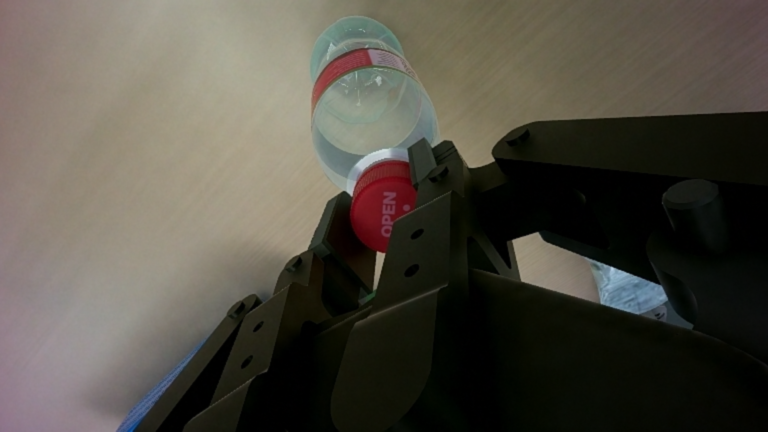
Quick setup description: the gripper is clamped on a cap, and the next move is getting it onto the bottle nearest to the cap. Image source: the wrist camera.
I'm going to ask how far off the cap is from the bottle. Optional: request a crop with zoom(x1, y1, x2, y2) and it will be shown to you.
zoom(310, 110, 490, 290)
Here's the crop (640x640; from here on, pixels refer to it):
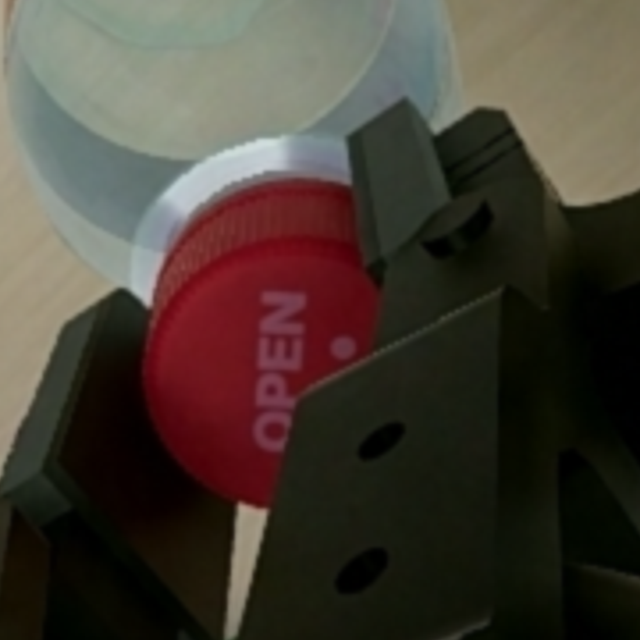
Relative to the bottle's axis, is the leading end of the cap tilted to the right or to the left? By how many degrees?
Right, 6°
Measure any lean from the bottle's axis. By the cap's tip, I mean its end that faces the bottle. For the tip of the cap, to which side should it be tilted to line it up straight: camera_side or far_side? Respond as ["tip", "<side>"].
["tip", "camera_side"]
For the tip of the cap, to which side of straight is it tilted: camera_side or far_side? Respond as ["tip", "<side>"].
["tip", "far_side"]
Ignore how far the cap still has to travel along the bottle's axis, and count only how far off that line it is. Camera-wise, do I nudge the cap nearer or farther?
farther
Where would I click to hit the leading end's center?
[299, 317]
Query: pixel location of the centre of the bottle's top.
[282, 271]
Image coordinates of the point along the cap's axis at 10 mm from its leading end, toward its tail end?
[299, 363]
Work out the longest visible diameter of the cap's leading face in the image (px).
293 px
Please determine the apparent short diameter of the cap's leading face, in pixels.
265 px
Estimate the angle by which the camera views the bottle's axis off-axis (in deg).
36°
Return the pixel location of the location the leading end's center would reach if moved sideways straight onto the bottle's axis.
[298, 330]
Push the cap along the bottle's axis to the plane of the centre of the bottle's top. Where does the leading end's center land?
[283, 258]
